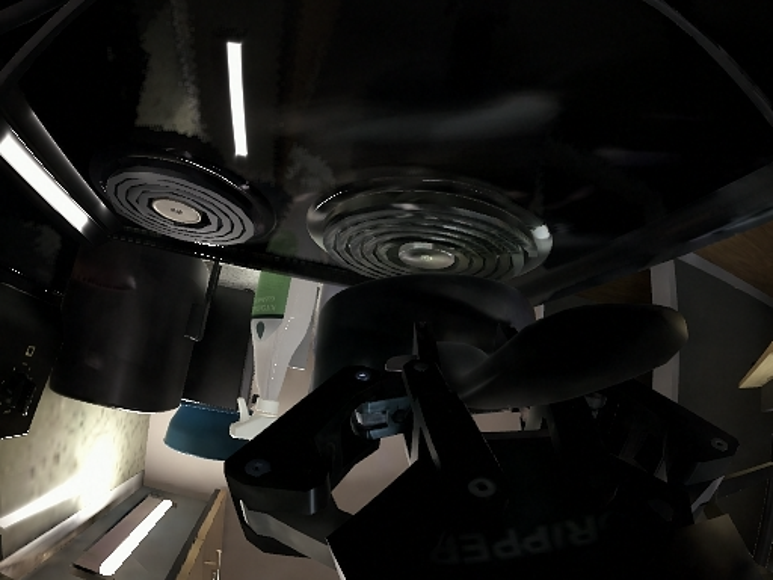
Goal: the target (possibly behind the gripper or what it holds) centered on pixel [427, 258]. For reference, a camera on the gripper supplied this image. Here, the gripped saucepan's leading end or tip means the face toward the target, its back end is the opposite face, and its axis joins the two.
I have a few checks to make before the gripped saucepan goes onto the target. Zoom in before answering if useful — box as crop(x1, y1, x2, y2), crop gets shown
crop(200, 40, 610, 450)
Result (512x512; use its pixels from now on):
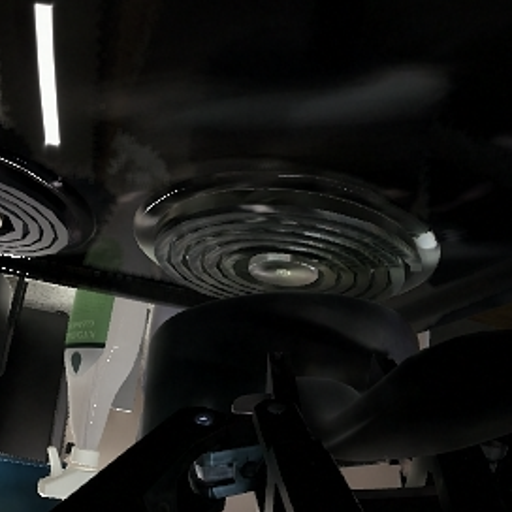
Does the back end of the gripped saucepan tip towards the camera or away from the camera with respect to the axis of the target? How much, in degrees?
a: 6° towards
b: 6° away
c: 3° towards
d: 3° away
a
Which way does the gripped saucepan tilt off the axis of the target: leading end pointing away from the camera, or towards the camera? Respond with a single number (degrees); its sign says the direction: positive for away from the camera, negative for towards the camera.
6
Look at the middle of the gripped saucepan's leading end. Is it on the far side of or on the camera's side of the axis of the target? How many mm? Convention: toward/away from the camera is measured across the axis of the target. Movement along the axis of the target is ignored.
Unclear from this view: probably between 5.0 mm to the far side and 21.0 mm to the far side. A closer look or another angle would help.
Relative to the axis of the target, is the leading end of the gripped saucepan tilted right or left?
left
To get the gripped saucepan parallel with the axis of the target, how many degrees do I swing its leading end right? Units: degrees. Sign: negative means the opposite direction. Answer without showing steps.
7
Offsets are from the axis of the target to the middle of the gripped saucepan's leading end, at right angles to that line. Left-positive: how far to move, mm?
4.4 mm
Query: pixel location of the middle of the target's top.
(284,273)
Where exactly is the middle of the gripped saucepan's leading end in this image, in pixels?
(283,339)
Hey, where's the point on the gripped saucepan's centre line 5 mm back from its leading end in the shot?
(283,345)
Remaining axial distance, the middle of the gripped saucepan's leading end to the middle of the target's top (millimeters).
43.4 mm
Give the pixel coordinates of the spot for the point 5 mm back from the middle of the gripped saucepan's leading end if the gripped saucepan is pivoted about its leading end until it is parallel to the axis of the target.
(282,345)
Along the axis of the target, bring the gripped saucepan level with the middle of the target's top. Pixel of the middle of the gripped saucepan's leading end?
(289,280)
